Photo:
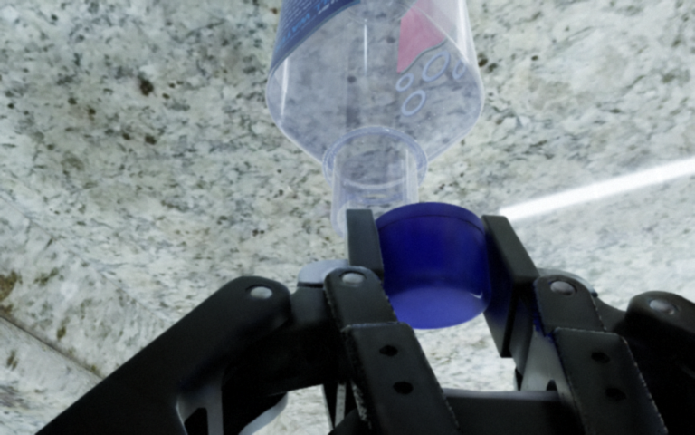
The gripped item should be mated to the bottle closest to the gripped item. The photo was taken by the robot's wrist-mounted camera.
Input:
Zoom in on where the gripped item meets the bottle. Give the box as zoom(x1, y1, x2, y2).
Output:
zoom(300, 125, 610, 435)
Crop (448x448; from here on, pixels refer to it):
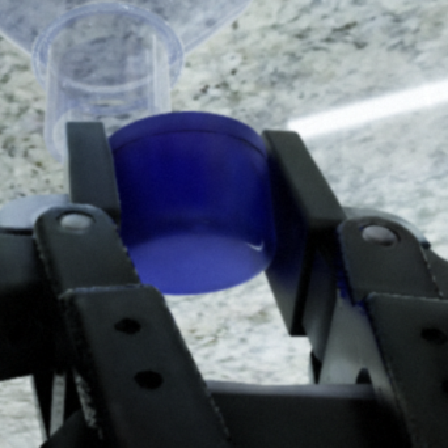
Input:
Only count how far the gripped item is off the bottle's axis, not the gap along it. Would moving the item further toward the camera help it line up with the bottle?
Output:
No
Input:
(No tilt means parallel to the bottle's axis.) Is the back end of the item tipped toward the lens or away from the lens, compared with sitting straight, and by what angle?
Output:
Away from the lens, 8°
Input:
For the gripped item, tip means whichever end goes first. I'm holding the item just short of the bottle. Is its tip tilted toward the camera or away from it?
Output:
Toward the camera.
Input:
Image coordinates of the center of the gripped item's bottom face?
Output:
[180, 157]
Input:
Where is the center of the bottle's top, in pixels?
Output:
[108, 137]
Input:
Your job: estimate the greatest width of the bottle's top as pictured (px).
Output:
129
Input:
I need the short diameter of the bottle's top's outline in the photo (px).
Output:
84
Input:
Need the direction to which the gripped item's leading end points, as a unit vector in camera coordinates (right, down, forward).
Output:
[0.00, -0.84, 0.55]
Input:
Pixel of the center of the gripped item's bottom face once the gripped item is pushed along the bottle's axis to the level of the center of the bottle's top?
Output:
[178, 126]
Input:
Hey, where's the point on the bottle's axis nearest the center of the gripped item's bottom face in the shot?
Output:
[108, 168]
